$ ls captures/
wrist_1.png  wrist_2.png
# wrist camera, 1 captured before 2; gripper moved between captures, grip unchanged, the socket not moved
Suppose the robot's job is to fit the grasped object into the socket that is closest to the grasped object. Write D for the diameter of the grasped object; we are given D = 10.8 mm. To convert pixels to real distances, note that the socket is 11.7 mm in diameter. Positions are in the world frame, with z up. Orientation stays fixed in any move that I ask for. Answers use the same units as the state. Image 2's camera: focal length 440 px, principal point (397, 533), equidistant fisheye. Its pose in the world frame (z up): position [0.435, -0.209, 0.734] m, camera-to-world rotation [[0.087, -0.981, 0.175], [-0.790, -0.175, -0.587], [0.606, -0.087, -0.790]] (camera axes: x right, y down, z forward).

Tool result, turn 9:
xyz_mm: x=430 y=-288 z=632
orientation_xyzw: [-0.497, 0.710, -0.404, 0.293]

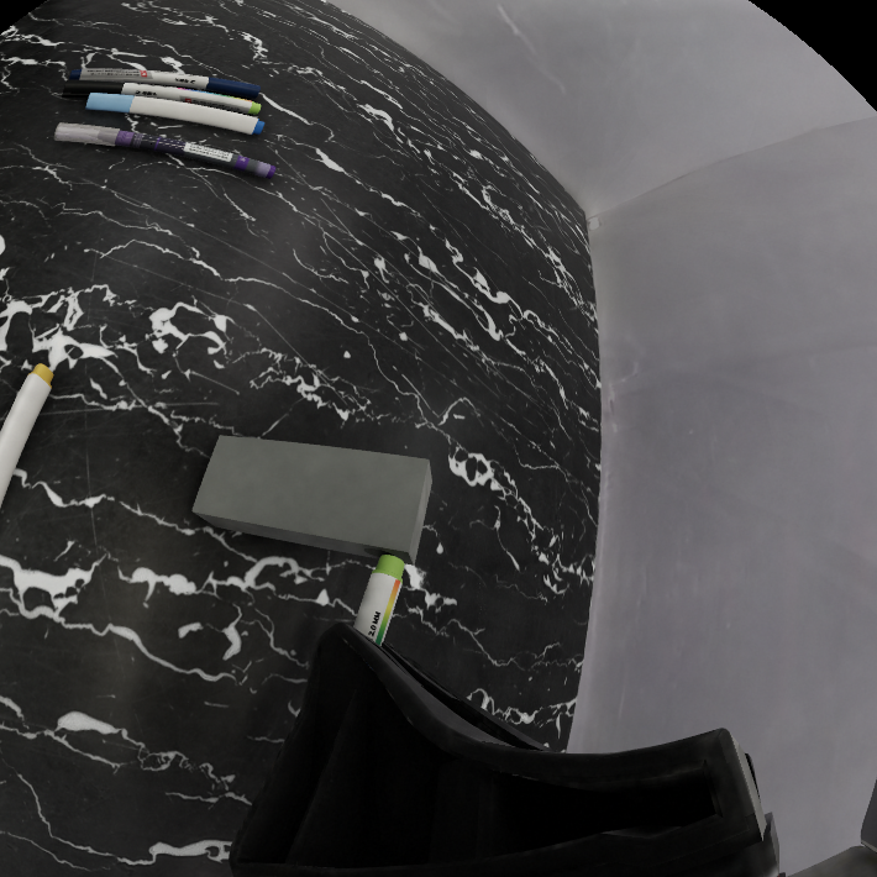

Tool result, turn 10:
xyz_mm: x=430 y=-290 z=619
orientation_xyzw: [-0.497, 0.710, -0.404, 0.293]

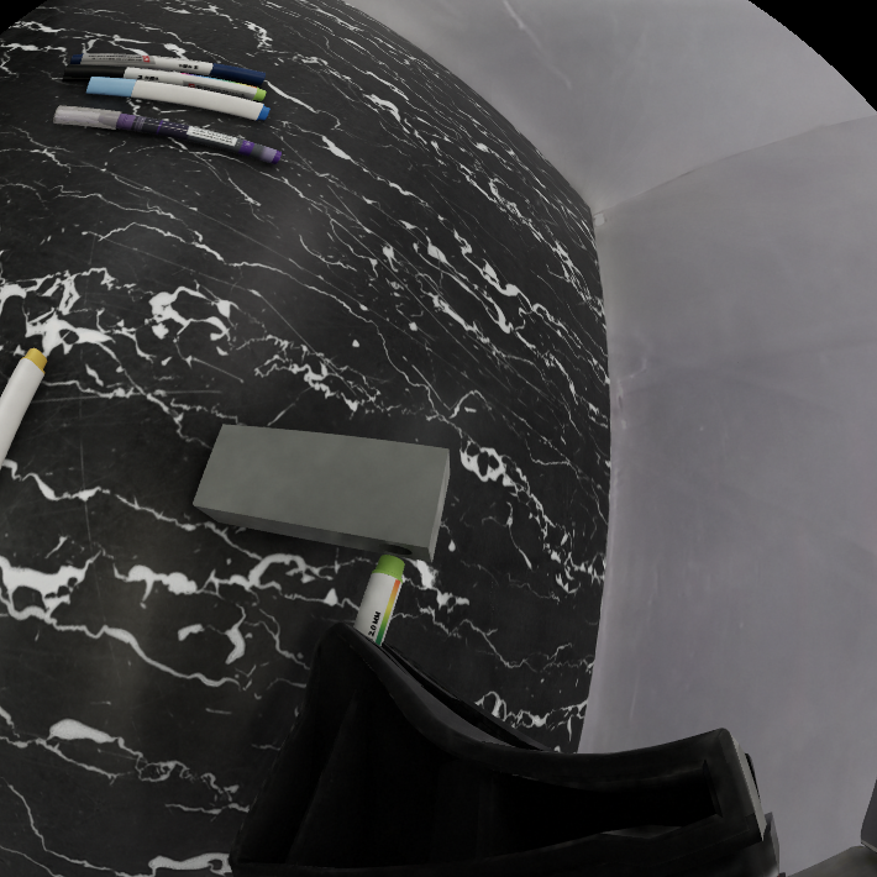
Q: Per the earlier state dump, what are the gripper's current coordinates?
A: x=430 y=-290 z=619
